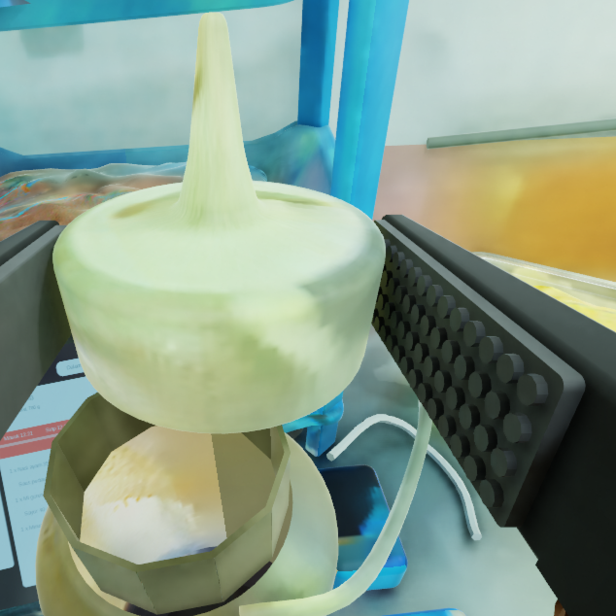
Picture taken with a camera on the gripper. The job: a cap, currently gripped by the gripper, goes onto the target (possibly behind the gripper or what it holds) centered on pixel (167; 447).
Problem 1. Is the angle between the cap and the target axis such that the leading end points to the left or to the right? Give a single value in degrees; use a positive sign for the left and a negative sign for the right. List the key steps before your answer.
Leading end at (221, 332)
50 mm back along its center line: (214, 84)
If it were straight, that would be at (196, 89)
The difference has a component of 21.0 px to the right
At about 6.13 px/mm, that's 21.0 / 6.13 = 3.4 mm
Its back end leans asin(3.4 / 50) = 4° that way, so its leading end points to the left
So: 4
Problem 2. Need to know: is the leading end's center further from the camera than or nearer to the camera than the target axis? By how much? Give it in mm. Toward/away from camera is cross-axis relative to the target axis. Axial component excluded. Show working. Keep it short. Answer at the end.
Leading end at (221, 332), target at (167, 447)
Gap along the axis ≈ 20.4 mm
Pushed straight on, it lands at (227, 392)
Its miss has a component of 42.8 px further from the camera
Scale that way ≈ 3.05 px/mm
Offset = 42.8 / 3.05 = 14.0 mm
So: 14.0 mm further
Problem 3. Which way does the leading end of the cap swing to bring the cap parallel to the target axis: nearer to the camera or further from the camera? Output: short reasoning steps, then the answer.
If it were straight, the cap would be seen about 51° from end-on
It's seen about 55° from end-on
Its back end leans 55 - 51 = 4° further from the camera, so its leading end points nearer to the camera
So: further
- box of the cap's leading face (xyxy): [80, 269, 363, 436]
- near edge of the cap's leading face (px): (252, 434)
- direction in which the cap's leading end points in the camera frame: [0.02, 0.79, 0.62]
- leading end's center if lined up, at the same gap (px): (151, 388)
